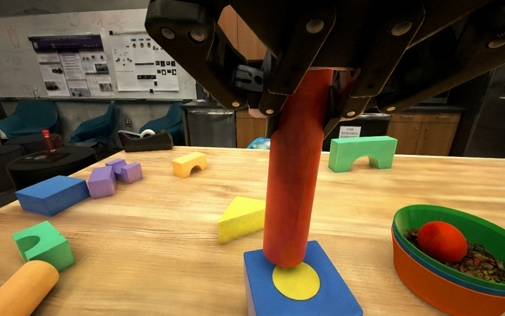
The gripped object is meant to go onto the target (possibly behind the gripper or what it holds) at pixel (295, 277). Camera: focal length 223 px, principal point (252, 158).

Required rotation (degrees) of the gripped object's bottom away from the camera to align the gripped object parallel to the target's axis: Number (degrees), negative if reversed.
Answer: -1
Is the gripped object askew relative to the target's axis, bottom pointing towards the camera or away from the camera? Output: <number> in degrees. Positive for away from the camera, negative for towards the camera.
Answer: +1
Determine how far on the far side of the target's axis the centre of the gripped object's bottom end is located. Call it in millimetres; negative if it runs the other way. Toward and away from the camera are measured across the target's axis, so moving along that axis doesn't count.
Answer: +17
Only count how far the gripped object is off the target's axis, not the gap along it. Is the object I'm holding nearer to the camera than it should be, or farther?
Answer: It's farther than it should be.
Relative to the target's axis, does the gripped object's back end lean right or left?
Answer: Right
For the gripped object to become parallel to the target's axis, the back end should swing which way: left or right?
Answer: Left
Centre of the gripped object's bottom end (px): (283, 250)
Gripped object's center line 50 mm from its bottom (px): (289, 203)
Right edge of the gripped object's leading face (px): (305, 254)
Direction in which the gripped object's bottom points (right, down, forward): [-0.04, 0.92, 0.39]
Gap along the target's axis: 10 mm
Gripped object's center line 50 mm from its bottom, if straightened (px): (285, 201)
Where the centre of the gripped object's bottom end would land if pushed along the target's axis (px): (283, 259)
